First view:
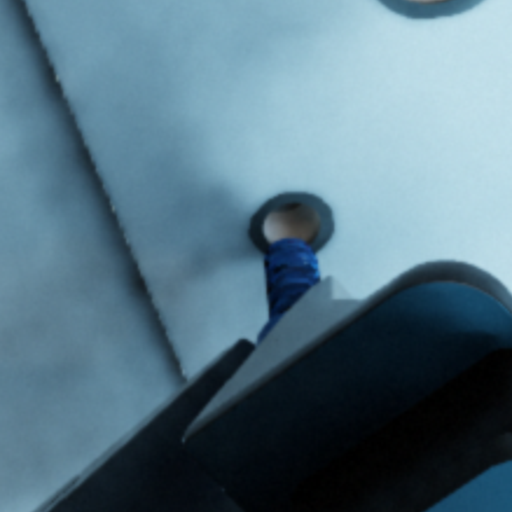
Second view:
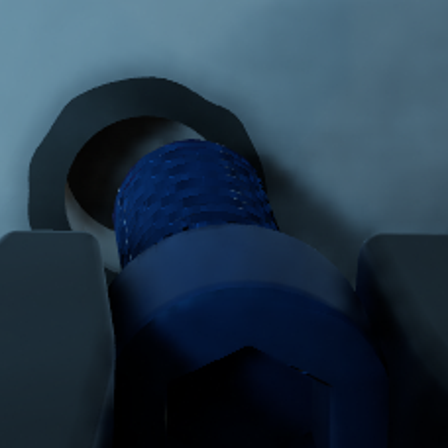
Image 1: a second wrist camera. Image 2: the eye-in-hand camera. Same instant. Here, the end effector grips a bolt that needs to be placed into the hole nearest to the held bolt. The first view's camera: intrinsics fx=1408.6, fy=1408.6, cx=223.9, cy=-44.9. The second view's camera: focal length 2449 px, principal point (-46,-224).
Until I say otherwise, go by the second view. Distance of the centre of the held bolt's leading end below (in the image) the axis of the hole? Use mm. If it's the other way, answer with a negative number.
-0.6
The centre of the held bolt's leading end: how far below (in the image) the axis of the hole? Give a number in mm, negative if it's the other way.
-0.6
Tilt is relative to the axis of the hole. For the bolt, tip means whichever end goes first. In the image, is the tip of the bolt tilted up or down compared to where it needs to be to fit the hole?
up
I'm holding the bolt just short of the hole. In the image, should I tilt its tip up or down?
Down
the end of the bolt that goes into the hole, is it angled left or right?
left
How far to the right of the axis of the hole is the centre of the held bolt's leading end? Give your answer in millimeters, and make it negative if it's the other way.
2.0
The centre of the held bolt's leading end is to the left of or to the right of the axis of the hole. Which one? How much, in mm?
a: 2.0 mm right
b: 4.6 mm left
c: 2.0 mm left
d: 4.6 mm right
a
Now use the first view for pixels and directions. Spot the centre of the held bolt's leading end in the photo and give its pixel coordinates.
(290,259)
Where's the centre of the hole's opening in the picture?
(292,226)
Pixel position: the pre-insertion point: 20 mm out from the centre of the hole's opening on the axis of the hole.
(314,312)
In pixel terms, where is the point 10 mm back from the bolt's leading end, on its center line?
(295,300)
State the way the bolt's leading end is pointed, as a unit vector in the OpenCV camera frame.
[-0.03, -0.38, 0.93]
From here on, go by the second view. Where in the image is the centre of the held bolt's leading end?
(190,211)
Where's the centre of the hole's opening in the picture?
(147,197)
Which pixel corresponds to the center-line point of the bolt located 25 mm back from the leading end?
(239,404)
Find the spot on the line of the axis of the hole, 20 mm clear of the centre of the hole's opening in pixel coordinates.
(161,293)
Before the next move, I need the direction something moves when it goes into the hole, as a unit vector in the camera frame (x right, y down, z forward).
[0.05, -0.05, 1.00]
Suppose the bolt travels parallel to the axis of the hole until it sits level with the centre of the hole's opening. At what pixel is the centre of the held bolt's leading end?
(184,187)
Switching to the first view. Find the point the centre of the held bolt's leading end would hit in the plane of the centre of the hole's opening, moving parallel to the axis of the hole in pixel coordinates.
(284,236)
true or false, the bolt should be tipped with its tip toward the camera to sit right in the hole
true
